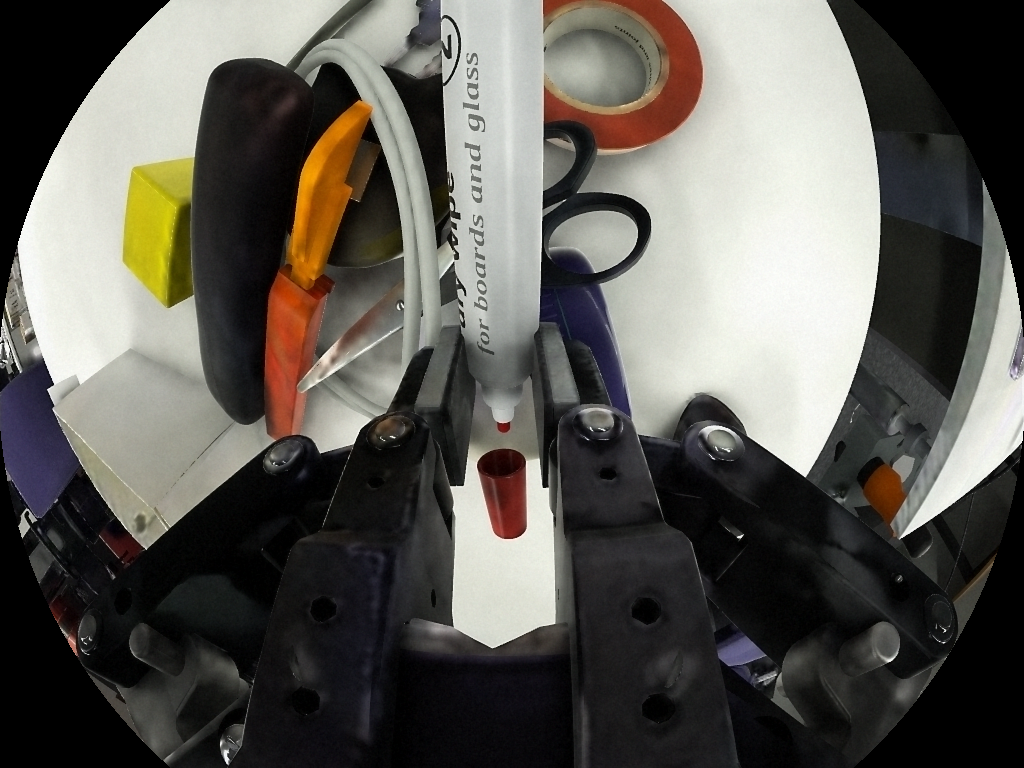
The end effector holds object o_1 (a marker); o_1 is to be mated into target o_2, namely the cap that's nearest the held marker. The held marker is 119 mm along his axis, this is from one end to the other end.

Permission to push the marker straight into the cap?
No. Tilt the marker's rear end 3 degrees left and 15 degrees to the far side, pivoting on its leading end. Shift the marker 7.3 mm to the near side. Then guide it straight in.

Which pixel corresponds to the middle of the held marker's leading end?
[503, 430]

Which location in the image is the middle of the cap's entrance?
[501, 462]

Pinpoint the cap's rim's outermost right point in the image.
[522, 459]

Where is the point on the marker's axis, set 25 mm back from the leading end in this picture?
[501, 365]

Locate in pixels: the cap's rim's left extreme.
[480, 464]

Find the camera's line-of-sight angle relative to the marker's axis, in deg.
43

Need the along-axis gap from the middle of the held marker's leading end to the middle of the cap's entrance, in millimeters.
6.7

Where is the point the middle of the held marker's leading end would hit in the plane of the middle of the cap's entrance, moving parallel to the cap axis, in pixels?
[505, 447]

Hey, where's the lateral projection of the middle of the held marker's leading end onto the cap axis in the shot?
[499, 444]
